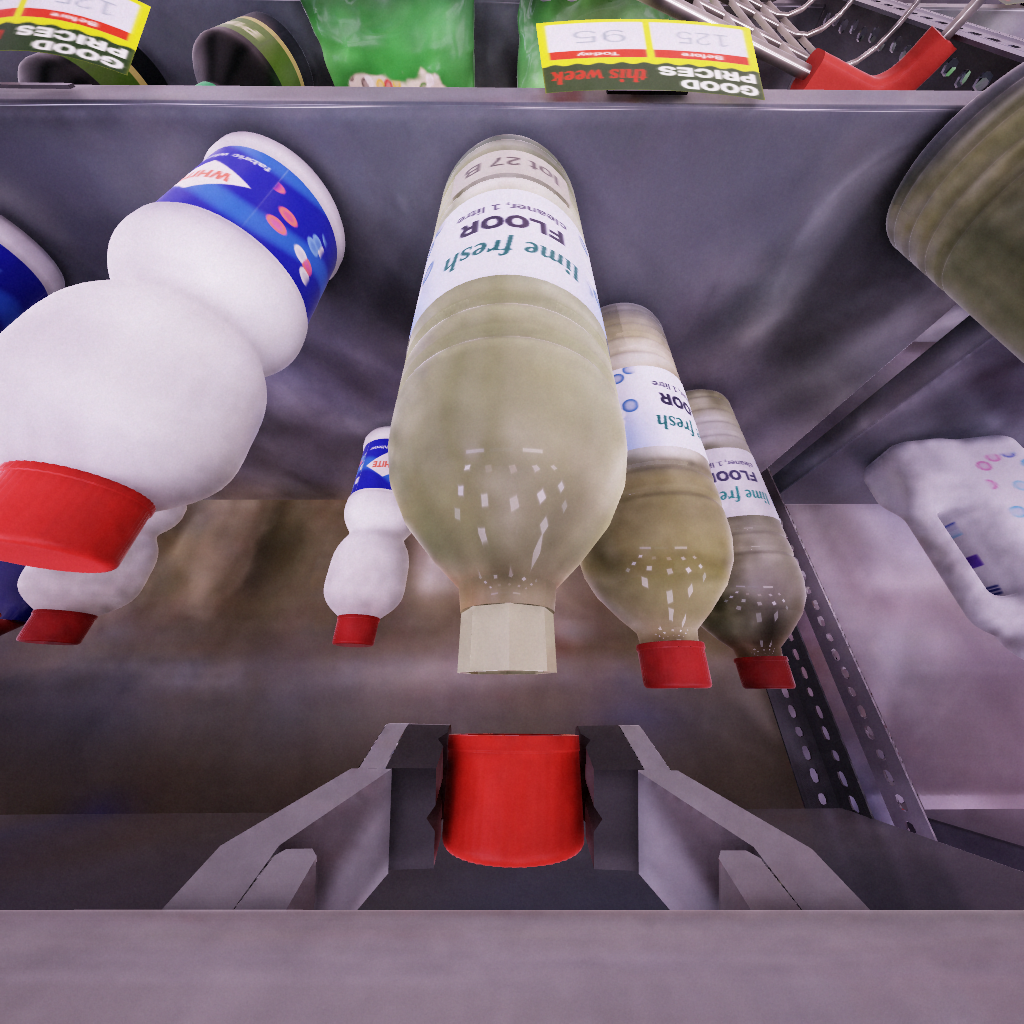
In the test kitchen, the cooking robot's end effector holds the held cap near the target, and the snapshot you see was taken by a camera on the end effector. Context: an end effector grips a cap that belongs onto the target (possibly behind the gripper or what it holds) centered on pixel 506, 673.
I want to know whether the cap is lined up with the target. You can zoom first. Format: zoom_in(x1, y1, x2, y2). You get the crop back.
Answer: zoom_in(410, 640, 650, 880)
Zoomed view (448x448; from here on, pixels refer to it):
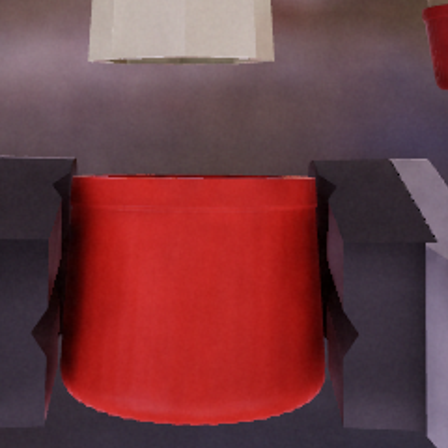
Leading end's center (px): x=193, y=176
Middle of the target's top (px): x=180, y=61
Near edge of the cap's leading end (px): x=194, y=178
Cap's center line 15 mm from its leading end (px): x=193, y=335
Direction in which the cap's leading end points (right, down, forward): [0.01, -0.84, 0.55]
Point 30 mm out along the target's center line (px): x=179, y=352
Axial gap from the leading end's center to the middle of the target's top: 1.31 cm
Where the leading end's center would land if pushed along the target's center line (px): x=192, y=61
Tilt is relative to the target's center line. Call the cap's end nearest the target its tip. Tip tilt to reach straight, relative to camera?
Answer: 5° toward the camera.
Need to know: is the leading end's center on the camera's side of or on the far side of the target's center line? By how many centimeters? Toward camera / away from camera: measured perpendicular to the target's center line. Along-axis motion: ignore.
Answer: Unclear from this view: probably between 1.00 cm to the camera's side and 1.20 cm to the far side. I'd look again from closer, or from another side.
